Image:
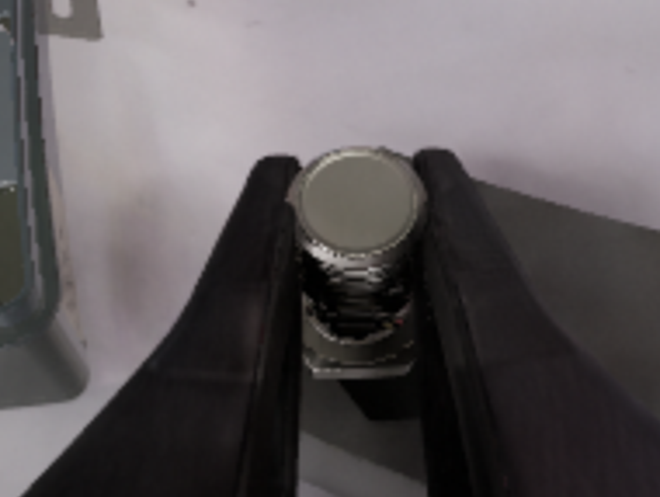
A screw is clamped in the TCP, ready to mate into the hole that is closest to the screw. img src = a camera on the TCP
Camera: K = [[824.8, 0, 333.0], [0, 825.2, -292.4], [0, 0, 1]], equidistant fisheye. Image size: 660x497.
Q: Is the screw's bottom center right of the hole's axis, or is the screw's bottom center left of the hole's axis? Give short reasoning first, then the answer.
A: Bottom at (357, 311), hole at (412, 347)
Gap along the axis ≈ 10.2 mm
Pushed straight in, it lands at (358, 335)
Its miss has a component of 55.0 px left
Scale that way ≈ 6.13 px/mm
Offset = 55.0 / 6.13 = 9.0 mm
Final answer: left
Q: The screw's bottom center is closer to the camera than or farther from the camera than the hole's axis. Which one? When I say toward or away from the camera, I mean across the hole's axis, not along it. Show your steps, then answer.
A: Bottom at (357, 311), hole at (412, 347)
Gap along the axis ≈ 10.2 mm
Pushed straight in, it lands at (358, 335)
Its miss has a component of 12.0 px farther from the camera
Scale that way ≈ 5.11 px/mm
Offset = 12.0 / 5.11 = 2.3 mm
Final answer: farther
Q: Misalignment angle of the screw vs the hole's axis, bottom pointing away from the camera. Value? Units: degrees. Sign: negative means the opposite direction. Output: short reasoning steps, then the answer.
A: Bottom at (357, 311)
50 mm back along its center line: (357, 201)
If it were straight, that would be at (349, 128)
The difference has a component of 68.2 px closer to the camera
At about 7.11 px/mm, that's 68.2 / 7.11 = 9.6 mm
Its top leans asin(9.6 / 50) = 11° that way, so its bottom points farther from the camera
Final answer: 11
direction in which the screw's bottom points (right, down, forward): [0.02, 0.83, 0.56]
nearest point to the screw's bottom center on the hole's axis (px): (414, 324)
